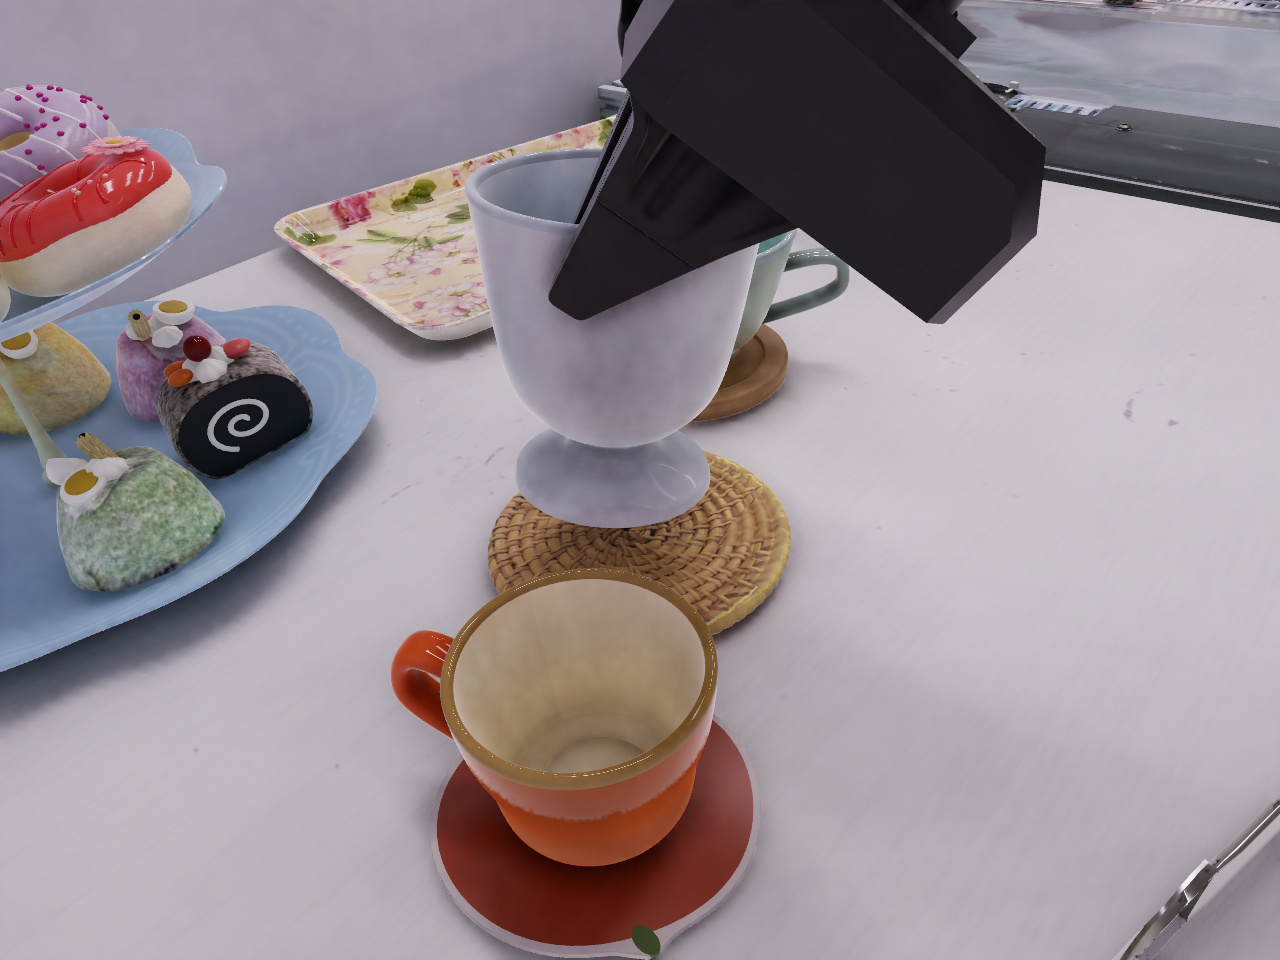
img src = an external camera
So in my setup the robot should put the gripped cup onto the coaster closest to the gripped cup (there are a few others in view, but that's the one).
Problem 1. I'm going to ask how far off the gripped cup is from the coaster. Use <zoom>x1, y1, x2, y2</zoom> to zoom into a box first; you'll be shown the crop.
<zoom>230, 130, 940, 840</zoom>
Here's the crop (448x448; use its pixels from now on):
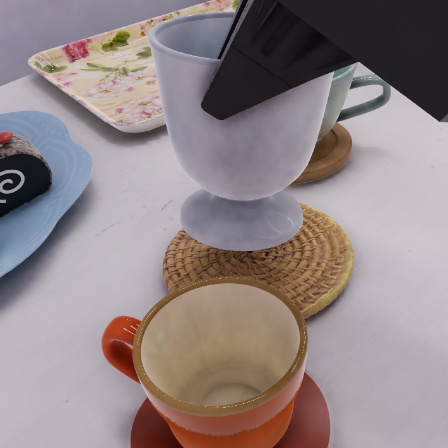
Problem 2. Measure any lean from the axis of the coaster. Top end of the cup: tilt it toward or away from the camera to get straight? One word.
toward
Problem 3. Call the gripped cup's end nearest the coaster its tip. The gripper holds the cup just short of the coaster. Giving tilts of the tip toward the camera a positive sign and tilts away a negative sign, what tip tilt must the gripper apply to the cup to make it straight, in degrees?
-4°
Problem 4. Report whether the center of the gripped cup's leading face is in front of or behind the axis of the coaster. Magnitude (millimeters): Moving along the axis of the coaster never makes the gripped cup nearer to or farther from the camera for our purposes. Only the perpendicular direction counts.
6 mm in front
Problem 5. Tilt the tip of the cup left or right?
Right
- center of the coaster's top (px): (257, 251)
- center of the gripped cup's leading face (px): (241, 215)
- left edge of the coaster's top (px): (162, 261)
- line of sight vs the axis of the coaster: 50°
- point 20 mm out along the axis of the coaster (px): (255, 223)
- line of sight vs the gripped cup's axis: 58°
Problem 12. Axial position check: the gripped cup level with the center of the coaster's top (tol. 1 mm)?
no
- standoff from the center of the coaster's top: 31 mm
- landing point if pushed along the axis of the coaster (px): (246, 259)
